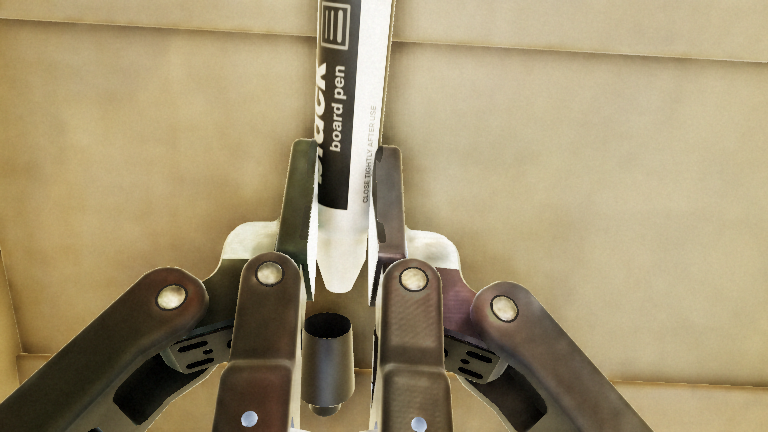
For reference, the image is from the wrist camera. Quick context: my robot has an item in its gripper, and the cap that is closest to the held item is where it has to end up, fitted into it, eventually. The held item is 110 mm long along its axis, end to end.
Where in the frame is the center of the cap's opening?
(327, 325)
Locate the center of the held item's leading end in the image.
(338, 285)
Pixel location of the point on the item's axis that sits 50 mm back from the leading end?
(349, 120)
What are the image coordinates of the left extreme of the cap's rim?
(303, 325)
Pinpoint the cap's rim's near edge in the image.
(326, 339)
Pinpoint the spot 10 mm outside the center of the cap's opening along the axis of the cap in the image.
(328, 296)
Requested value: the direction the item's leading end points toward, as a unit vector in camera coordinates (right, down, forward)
[-0.09, 0.91, 0.41]
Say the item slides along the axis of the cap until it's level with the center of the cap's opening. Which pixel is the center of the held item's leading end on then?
(337, 322)
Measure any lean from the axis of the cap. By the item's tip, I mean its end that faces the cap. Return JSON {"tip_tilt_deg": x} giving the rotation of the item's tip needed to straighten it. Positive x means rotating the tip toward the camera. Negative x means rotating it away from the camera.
{"tip_tilt_deg": 4}
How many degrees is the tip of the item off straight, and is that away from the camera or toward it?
4°, away from the camera
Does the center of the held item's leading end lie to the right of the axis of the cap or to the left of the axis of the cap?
Right
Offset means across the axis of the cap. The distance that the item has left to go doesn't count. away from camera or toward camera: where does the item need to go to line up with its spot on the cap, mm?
toward camera, 1.9 mm
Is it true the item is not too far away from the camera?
No
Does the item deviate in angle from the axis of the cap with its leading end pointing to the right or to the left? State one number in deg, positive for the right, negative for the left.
-1
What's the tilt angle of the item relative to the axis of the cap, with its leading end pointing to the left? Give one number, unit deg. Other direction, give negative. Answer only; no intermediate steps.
1
